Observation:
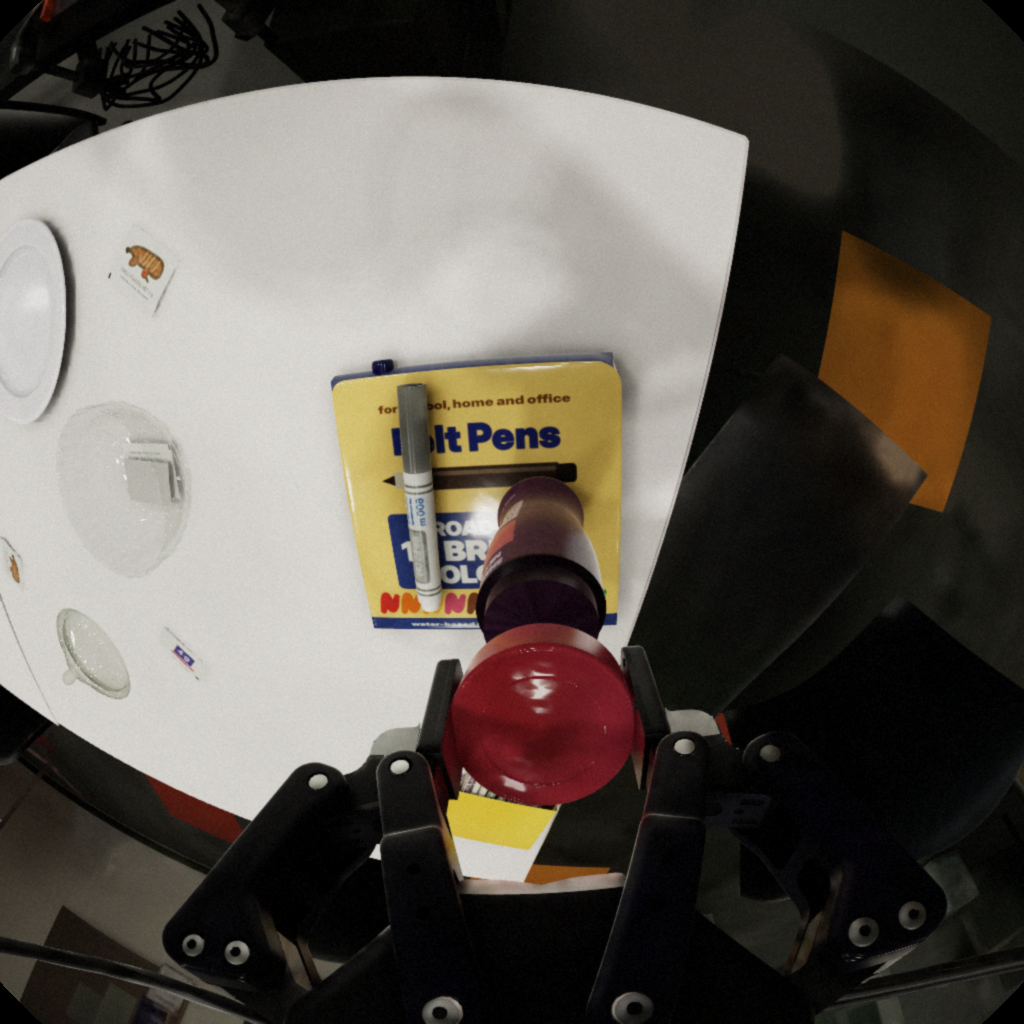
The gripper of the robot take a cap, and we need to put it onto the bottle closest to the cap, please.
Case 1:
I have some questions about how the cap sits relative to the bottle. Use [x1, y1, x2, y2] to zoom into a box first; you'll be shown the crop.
[380, 500, 690, 810]
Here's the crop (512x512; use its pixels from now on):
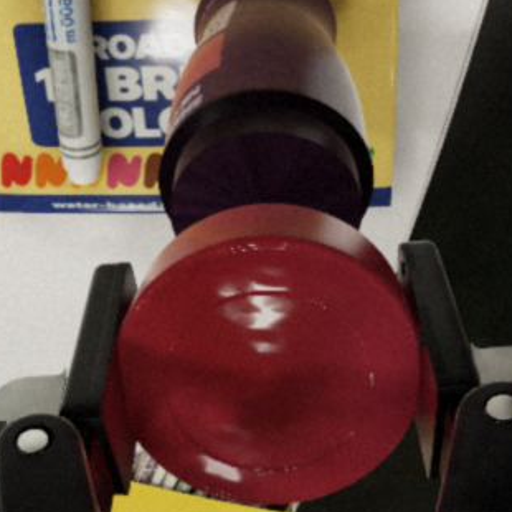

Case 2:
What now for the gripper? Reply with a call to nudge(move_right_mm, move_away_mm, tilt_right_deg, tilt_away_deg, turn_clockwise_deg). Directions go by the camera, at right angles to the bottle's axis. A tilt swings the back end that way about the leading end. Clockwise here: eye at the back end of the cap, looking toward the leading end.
nudge(-0.8, -0.3, 1, 21, 0)
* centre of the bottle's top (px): [266, 215]
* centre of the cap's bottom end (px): [270, 334]
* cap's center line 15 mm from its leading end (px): [268, 370]
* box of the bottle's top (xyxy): [169, 131, 362, 287]
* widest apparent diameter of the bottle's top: 193 px
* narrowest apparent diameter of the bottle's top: 155 px
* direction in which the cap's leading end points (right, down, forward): [0.08, -0.02, 1.00]
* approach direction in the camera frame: [0.05, -0.37, 0.93]
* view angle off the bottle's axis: 36.1°
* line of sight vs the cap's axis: 23.8°
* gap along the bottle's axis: 36.6 mm
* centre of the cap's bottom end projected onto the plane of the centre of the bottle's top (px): [269, 215]
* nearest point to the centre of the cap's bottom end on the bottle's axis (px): [265, 333]
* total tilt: 20.9°
